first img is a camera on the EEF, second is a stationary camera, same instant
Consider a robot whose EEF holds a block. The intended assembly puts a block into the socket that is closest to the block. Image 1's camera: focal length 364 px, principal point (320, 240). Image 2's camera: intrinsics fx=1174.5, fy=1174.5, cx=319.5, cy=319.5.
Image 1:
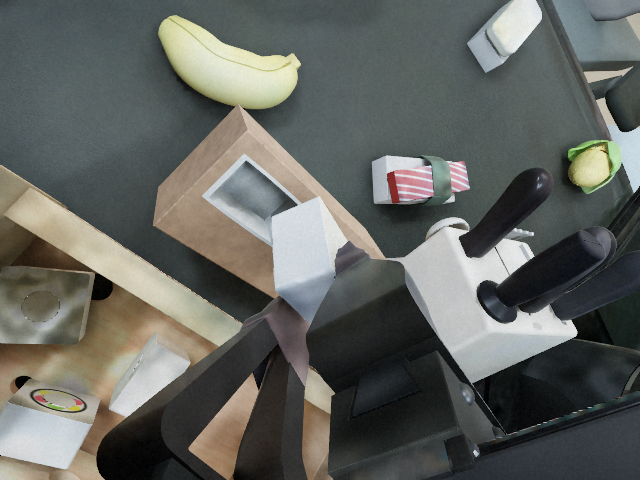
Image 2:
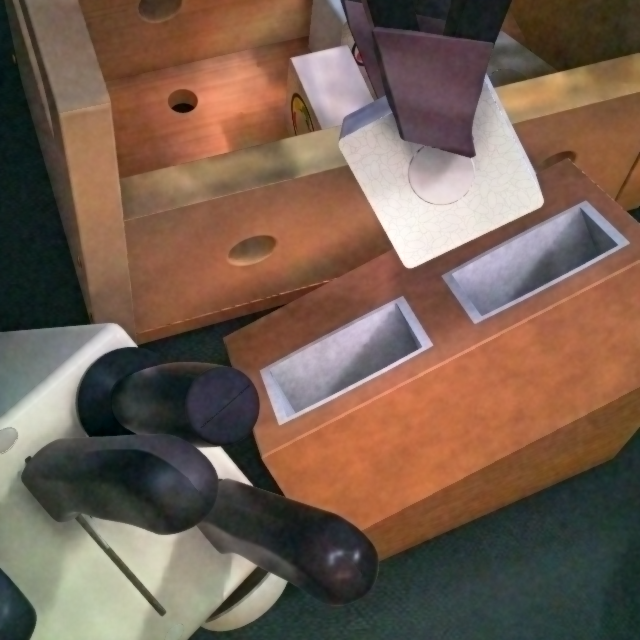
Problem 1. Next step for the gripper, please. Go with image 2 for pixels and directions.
Tilt the block's rear end 4.6° right and 13.1° toward the camera, pivoting on its leading end. Twist it 13.0° counterclockwise, as seen from its rear end. Shift the block 10.5 mm right and 16.3 mm away from the camera. Then push it straight in.
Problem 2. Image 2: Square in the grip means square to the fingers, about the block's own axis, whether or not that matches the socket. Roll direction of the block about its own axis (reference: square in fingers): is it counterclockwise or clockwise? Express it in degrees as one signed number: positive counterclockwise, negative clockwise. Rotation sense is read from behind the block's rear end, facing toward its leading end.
-8.4
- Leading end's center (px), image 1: (314, 232)
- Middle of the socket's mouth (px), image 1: (259, 205)
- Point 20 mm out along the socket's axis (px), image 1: (266, 227)
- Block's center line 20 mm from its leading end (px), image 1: (319, 268)
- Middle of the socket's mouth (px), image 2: (532, 260)
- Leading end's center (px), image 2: (473, 223)
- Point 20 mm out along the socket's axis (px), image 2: (509, 202)
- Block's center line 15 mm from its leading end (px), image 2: (447, 172)
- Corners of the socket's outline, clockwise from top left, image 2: (451, 273), (579, 206), (619, 245), (482, 317)
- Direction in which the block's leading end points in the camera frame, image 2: [0.48, 0.81, 0.33]
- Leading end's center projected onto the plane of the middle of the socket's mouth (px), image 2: (508, 307)
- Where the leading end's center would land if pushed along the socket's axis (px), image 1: (299, 201)
